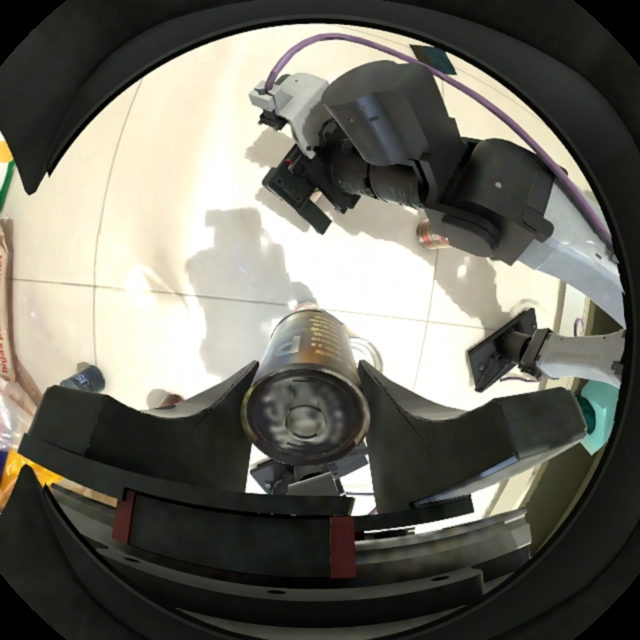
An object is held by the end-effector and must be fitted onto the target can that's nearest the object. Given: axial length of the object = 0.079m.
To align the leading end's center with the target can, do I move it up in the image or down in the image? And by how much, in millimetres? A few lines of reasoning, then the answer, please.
Leading end at [310, 348], target can at [349, 372]
Gap along the axis ≈ 8.3 mm
Pushed straight on, it lands at [308, 344]
Its miss has a component of 29.8 px up in the image
Scale that way ≈ 1.35 px/mm
Offset = 29.8 / 1.35 = 22.1 mm
Final answer: Down, 22.1 mm
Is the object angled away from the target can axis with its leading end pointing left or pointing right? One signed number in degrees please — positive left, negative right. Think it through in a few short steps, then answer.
Leading end at [310, 348]
50 mm back along its center line: [307, 388]
If it were straight, that would be at [324, 374]
The difference has a component of 16.4 px left
At about 2.01 px/mm, that's 16.4 / 2.01 = 8.2 mm
Its rear end leans asin(8.2 / 50) = 9° that way, so its leading end points right
Final answer: -9
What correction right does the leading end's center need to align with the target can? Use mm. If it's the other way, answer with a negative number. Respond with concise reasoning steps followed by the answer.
Leading end at [310, 348], target can at [349, 372]
Gap along the axis ≈ 8.3 mm
Pushed straight on, it lands at [308, 344]
Its miss has a component of 41.0 px left
Scale that way ≈ 1.39 px/mm
Offset = 41.0 / 1.39 = 29.5 mm
Final answer: 29.5
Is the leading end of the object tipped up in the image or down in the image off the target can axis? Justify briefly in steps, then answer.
Leading end at [310, 348]
50 mm back along its center line: [307, 388]
If it were straight, that would be at [324, 374]
The difference has a component of 13.3 px down in the image
At about 1.87 px/mm, that's 13.3 / 1.87 = 7.1 mm
Its rear end leans asin(7.1 / 50) = 8° that way, so its leading end points up in the image
Final answer: Up
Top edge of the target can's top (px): [350, 336]
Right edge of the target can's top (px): [383, 369]
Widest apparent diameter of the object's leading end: 81 px
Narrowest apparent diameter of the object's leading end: 74 px
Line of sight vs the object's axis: 24°
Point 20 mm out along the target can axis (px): [357, 382]
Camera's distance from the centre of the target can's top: 20.6 cm
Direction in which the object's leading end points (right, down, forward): [-0.01, -0.31, 0.95]
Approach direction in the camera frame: [-0.17, -0.16, 0.97]
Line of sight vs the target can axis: 26°
